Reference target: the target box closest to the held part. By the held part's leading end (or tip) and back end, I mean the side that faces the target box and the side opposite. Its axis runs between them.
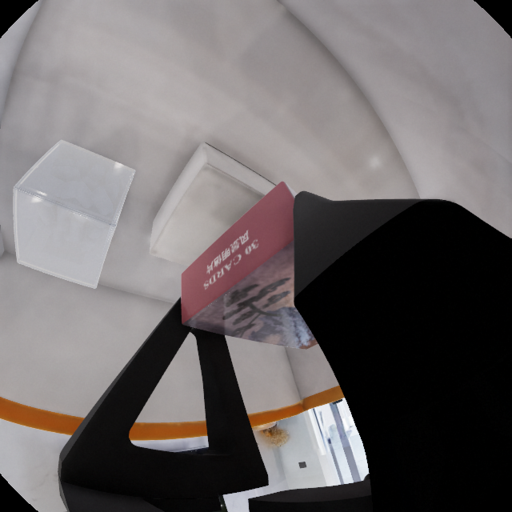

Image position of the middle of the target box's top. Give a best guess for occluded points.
[288, 262]
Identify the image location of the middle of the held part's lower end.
[291, 272]
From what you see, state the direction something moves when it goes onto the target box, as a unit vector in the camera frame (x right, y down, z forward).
[-0.23, -0.74, 0.63]
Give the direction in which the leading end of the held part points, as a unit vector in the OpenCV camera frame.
[-0.20, -0.73, 0.65]
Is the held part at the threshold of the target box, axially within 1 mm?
No
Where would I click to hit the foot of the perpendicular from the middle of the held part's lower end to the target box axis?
[300, 293]
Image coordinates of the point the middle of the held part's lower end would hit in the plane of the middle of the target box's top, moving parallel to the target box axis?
[278, 239]
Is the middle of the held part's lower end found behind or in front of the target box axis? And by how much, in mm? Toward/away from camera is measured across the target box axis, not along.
In front, 22.8 mm
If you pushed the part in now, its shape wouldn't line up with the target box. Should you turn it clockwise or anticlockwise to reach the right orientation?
Turn it anticlockwise.
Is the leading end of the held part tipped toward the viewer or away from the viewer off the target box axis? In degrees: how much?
Away, 2°
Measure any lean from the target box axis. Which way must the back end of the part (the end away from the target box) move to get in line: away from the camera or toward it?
Away from the camera
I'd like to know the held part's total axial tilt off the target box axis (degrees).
2°
